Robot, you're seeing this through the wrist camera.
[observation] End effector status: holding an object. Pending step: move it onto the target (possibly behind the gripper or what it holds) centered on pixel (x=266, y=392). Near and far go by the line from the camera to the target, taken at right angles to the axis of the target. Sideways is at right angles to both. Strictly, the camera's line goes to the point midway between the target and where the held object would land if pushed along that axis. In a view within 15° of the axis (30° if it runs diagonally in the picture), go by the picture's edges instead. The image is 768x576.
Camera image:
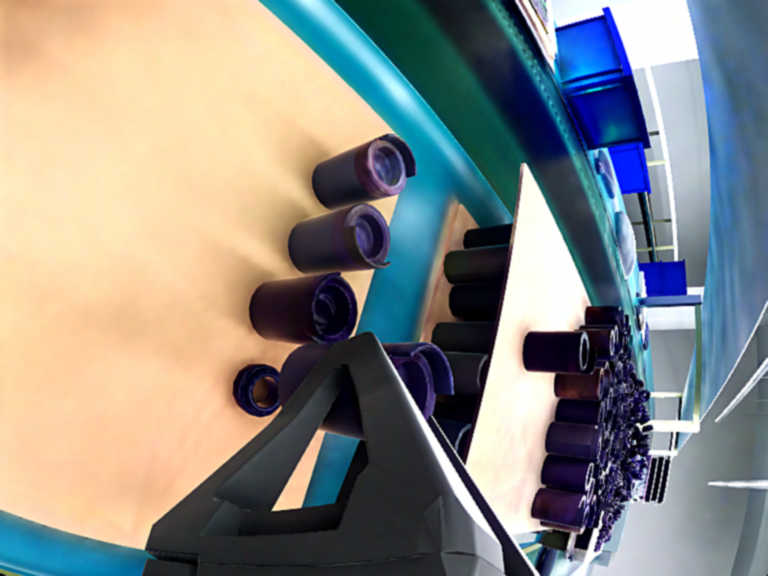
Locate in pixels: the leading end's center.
[310, 385]

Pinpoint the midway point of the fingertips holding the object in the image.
[376, 369]

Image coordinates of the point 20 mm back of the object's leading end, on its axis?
[350, 389]

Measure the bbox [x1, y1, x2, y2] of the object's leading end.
[276, 343, 340, 426]

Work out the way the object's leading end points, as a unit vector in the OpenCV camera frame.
[-0.78, 0.10, 0.62]

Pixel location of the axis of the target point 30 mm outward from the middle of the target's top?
[305, 404]

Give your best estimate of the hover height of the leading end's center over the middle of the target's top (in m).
0.0410

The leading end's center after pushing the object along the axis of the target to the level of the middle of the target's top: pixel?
[255, 371]

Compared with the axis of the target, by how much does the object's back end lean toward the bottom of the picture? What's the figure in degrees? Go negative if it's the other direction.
-4

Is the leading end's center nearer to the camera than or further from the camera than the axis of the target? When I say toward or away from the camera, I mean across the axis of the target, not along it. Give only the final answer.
nearer

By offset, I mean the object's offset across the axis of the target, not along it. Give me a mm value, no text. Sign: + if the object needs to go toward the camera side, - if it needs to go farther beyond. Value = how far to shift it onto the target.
-8.4

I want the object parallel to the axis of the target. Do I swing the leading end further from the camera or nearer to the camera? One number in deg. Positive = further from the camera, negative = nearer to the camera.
2

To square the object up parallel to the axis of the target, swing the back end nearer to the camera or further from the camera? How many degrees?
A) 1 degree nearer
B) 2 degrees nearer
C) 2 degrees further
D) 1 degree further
B
